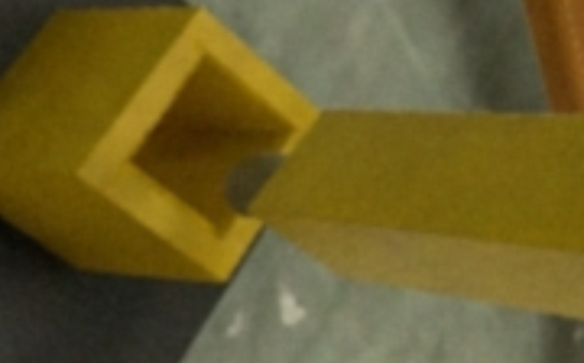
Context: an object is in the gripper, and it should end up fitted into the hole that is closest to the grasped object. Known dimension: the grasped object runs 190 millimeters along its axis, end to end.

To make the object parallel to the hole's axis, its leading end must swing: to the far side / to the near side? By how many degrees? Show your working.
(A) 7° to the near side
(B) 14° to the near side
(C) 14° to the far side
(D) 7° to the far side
If it were straight, the object would be seen about 38° from end-on
It's seen about 24° from end-on
Its rear end leans 38 - 24 = 14° to the near side, so its leading end points to the far side
Final answer: B
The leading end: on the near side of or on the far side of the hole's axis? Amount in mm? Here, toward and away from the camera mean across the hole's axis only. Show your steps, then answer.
Leading end at (247, 184), hole at (213, 145)
Gap along the axis ≈ 11.9 mm
Pushed straight in, it lands at (184, 180)
Its miss has a component of 24.6 px to the near side
Scale that way ≈ 7.0 px/mm
Offset = 24.6 / 7.0 = 3.5 mm
Final answer: Near side, 3.5 mm
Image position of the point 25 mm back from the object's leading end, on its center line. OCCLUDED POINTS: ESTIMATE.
(344, 193)
